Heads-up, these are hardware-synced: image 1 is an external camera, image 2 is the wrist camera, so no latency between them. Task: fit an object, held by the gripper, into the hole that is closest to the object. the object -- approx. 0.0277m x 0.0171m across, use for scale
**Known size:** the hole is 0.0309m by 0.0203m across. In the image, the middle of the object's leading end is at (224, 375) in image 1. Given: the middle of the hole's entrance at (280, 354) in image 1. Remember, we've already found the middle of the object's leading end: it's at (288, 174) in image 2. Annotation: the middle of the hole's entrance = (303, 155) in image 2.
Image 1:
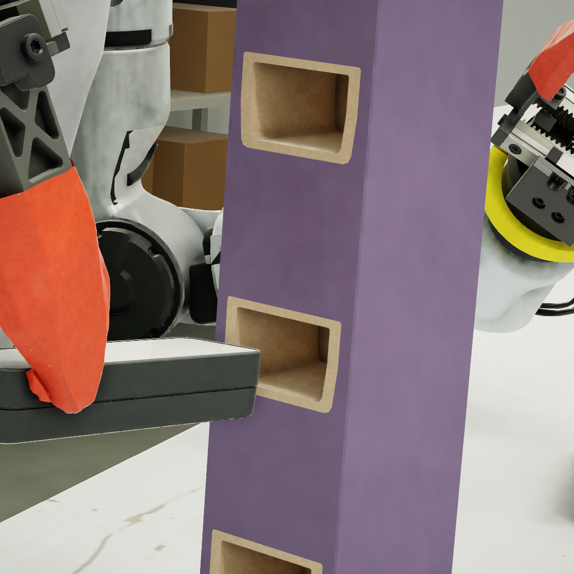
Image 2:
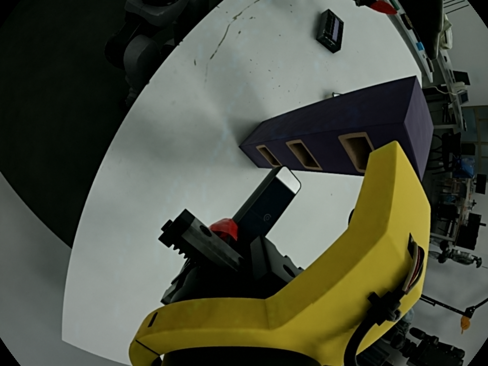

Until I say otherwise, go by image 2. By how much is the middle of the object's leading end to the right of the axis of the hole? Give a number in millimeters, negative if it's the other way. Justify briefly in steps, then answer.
Leading end at (288, 174), hole at (303, 155)
Gap along the axis ≈ 23.7 mm
Pushed straight in, it lands at (302, 156)
Its miss has a component of 0.2 px left
Scale that way ≈ 1.07 px/mm
Offset = 0.2 / 1.07 = 0.2 mm
=> -0.2
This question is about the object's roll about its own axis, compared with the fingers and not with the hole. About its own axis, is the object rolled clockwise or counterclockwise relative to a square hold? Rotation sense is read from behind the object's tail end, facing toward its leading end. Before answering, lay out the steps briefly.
Across its leading end, its midline runs from (280, 165) to (296, 184)
Square in the fingers, that would run from (278, 165) to (297, 183)
So it's rolled about 10° clockwise
=> Clockwise
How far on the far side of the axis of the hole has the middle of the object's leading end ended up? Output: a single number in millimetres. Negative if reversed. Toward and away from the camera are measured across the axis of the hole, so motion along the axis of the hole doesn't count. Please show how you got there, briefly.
Image 2: leading end at (288, 174), hole at (303, 155)
Image 1: leading end at (224, 375), hole at (280, 354)
Let g be the gap along the axis, d the offset away from image 2's camera, and s the offset to the right in image 2
s ≈ -0.1 mm
In image 2 it looks 21.9 mm out along the axis: 0.89 g + 0.46 d = 21.9
In image 1 it looks 2.1 mm across the axis (down is positive): 0.99 d - 0.14 s = 2.1
Solving: g = 23.5 mm, d = 2.1 mm
=> 2.1
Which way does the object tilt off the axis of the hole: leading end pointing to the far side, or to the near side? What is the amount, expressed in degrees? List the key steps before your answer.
If it were straight, the object would be seen about 69° from end-on
It's seen about 64° from end-on
Its tail end leans 69 - 64 = 5° to the near side, so its leading end points to the far side
=> 5° to the far side
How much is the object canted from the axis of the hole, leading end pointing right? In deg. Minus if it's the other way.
-1
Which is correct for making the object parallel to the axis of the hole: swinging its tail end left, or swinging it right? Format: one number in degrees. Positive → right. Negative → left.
-1
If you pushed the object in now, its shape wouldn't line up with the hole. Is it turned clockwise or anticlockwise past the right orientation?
It's turned anticlockwise past it.
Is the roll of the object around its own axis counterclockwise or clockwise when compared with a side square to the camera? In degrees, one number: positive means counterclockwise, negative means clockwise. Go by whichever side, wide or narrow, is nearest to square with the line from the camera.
-26
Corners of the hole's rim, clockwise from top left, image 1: (237, 306), (329, 328), (324, 404), (232, 380)
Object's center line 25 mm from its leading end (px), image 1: (158, 381)
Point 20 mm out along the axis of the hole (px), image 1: (231, 365)
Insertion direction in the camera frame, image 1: [0.61, -0.12, 0.78]
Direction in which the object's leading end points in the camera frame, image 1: [0.63, -0.02, 0.78]
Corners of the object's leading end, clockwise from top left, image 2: (275, 165), (285, 164), (302, 184), (291, 184)
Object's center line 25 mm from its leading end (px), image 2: (272, 195)
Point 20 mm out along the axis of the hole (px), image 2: (291, 171)
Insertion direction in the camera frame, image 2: [0.64, -0.74, 0.18]
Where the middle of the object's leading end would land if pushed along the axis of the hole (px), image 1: (282, 362)
